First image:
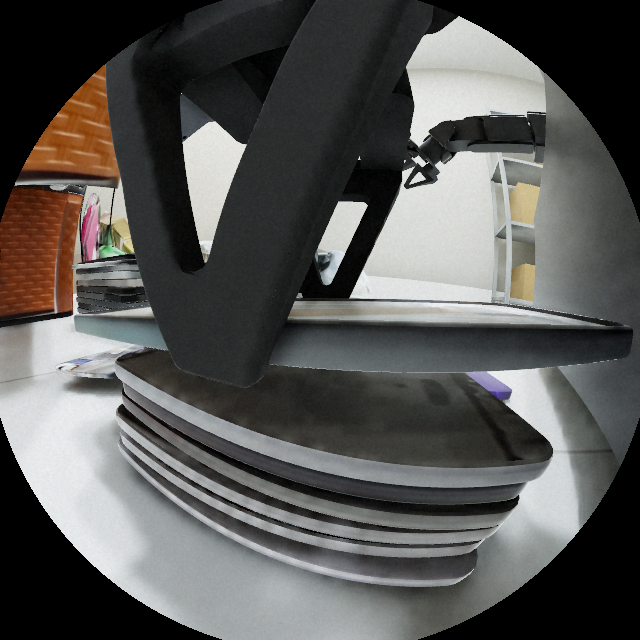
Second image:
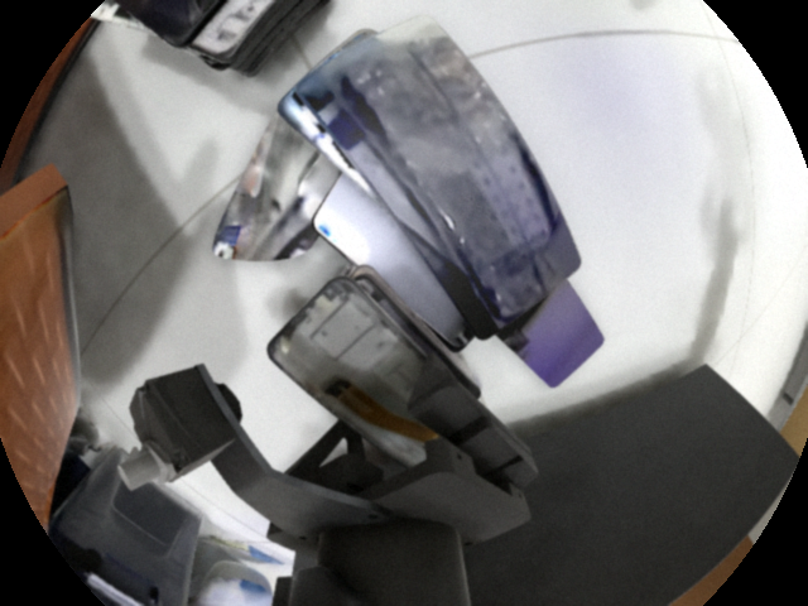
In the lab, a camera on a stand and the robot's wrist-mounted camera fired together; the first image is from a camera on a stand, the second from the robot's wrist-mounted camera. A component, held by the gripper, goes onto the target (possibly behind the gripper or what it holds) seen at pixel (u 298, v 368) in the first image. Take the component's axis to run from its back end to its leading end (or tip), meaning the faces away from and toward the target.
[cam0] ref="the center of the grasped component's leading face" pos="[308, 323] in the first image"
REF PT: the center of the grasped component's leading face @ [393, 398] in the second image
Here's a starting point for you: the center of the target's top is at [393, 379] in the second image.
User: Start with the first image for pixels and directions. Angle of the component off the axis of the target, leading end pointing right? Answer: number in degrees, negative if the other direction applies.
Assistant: 5
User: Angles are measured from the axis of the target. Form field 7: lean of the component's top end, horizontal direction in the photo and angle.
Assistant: Left, 5°
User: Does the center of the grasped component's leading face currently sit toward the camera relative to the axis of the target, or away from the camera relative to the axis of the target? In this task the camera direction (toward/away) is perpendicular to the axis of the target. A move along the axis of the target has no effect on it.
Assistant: toward
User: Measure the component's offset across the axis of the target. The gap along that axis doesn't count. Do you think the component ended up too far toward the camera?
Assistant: Yes
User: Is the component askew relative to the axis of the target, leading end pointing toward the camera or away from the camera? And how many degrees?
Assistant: toward, 1 degree
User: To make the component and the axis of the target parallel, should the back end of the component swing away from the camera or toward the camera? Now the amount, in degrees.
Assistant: toward, 1 degree
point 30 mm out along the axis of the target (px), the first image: [305, 273]
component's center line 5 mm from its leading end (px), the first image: [307, 306]
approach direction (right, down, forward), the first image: [-0.08, 0.99, 0.15]
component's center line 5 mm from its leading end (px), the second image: [393, 403]
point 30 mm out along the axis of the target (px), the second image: [394, 409]
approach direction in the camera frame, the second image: [-0.05, -0.40, 0.91]
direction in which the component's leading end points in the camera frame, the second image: [0.02, -0.34, 0.94]
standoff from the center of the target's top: 15.6 mm
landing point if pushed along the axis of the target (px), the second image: [393, 383]
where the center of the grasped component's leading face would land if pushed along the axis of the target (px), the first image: [304, 373]
